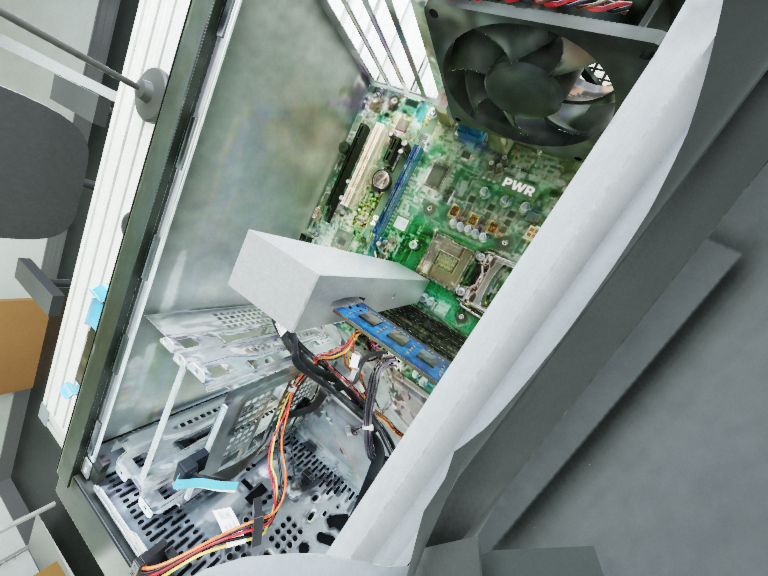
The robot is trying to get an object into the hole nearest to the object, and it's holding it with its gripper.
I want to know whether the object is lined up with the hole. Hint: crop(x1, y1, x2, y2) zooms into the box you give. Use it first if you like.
crop(290, 270, 460, 440)
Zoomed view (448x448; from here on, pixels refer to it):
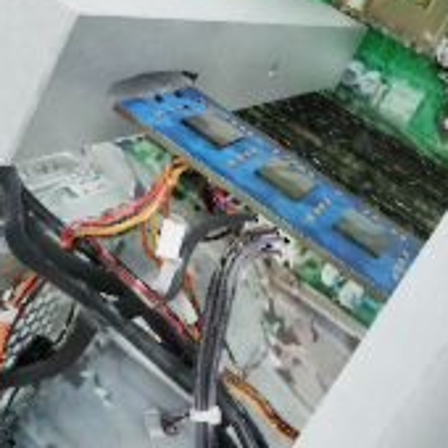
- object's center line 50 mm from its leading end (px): (401, 265)
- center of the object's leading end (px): (157, 96)
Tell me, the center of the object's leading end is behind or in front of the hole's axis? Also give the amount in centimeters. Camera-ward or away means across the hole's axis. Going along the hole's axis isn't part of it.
in front, 0.01 cm
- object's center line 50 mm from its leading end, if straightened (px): (404, 260)
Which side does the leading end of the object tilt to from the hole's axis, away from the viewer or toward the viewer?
toward
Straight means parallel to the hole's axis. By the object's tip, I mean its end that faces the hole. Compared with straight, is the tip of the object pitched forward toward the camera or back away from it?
The tip is pitched forward toward the camera.
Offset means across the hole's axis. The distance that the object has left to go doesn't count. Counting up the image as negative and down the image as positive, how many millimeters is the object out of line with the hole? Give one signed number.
+2.1 mm
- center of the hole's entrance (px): (157, 82)
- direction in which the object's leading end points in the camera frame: [-0.81, -0.52, 0.27]
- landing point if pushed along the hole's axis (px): (150, 92)
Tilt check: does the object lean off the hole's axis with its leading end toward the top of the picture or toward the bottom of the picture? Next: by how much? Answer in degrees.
up, 1 deg
